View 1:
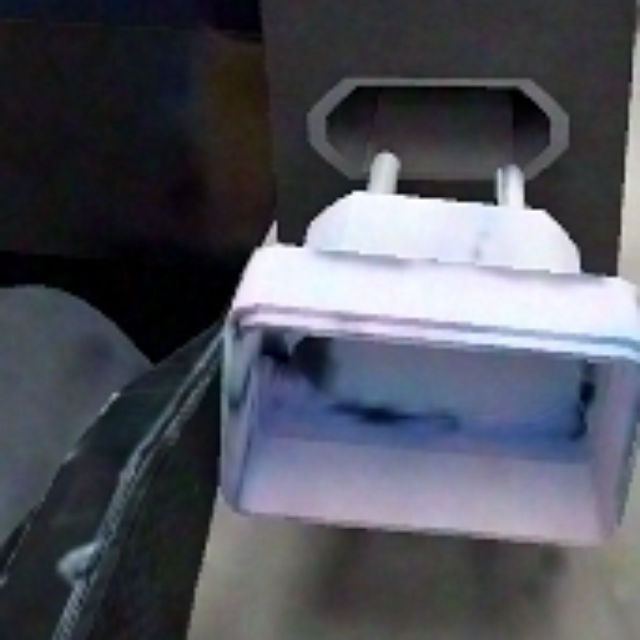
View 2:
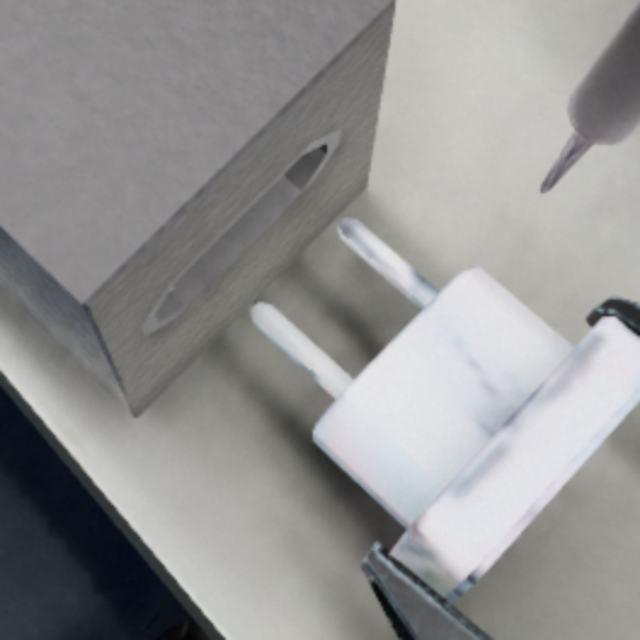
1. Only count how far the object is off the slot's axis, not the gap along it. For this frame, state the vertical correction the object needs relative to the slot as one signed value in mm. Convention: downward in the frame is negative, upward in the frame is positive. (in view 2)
-2.0 mm

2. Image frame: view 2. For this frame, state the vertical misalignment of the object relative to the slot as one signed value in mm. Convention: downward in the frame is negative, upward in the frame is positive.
+2.0 mm

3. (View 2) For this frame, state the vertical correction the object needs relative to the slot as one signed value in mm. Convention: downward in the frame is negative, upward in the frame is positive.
-2.0 mm
